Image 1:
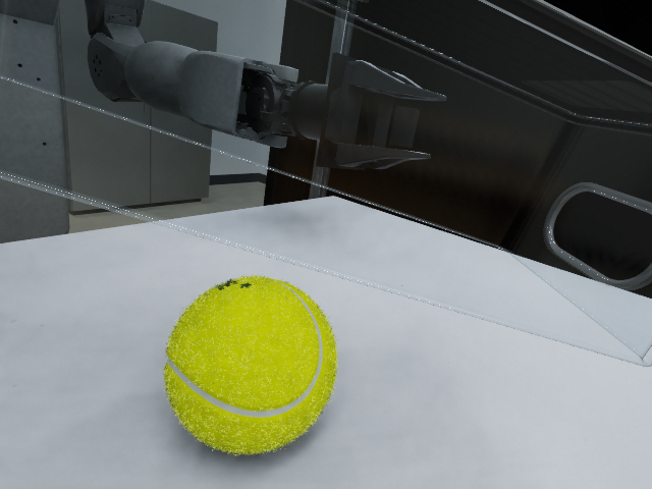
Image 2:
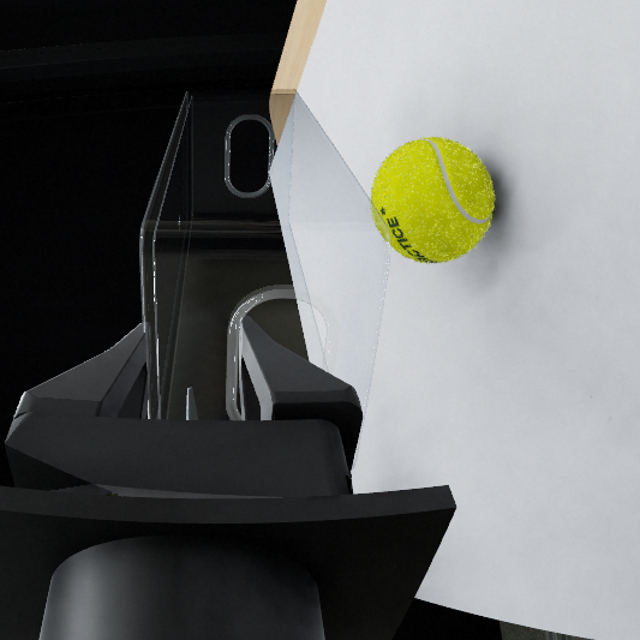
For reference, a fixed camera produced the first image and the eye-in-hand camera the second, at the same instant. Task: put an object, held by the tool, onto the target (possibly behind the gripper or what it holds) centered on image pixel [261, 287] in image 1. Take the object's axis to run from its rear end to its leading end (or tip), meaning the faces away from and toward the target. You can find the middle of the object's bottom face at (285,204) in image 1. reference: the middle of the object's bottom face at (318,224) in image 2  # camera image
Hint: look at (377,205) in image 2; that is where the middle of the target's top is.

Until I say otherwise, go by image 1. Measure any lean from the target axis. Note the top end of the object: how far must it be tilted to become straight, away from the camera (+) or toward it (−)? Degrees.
2°
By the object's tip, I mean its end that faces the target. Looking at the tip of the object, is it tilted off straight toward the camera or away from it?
Away
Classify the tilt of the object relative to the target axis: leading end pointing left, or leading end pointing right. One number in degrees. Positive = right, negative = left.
-11
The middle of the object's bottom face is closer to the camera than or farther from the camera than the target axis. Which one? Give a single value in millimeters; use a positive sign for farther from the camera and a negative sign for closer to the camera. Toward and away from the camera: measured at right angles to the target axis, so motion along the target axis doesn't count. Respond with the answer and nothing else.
9.0
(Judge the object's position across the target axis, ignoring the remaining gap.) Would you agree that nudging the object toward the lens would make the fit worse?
No
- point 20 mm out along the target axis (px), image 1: (266,236)
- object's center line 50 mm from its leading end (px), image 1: (333,63)
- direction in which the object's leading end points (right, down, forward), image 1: [-0.35, 0.87, 0.34]
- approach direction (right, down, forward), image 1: [-0.16, 0.93, 0.34]
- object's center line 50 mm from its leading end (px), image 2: (219,223)
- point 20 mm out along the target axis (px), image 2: (341,209)
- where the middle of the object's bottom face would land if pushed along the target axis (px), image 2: (372,218)
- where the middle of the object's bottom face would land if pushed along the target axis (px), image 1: (276,278)
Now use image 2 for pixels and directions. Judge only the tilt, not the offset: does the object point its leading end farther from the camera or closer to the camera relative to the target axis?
closer
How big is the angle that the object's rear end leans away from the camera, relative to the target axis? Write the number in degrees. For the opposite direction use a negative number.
9
